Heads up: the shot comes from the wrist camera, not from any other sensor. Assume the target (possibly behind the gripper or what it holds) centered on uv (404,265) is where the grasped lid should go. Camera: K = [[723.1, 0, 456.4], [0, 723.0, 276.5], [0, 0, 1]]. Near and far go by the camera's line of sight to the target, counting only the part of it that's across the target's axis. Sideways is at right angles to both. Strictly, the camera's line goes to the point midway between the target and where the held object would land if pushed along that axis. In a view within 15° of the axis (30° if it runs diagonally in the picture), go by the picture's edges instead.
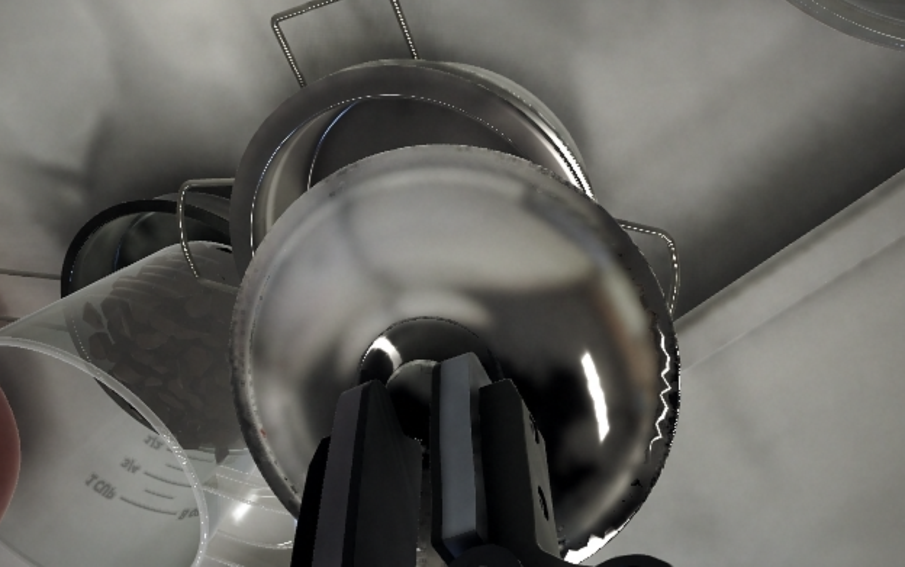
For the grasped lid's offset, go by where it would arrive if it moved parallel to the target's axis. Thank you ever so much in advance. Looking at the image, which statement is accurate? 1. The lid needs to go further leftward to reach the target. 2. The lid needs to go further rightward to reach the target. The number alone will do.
1

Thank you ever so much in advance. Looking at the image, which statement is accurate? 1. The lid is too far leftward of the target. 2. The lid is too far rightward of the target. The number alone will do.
2

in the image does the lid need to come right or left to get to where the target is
left

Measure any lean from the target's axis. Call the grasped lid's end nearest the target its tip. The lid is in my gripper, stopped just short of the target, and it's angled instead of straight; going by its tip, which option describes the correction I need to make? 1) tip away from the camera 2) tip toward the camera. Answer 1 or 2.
2
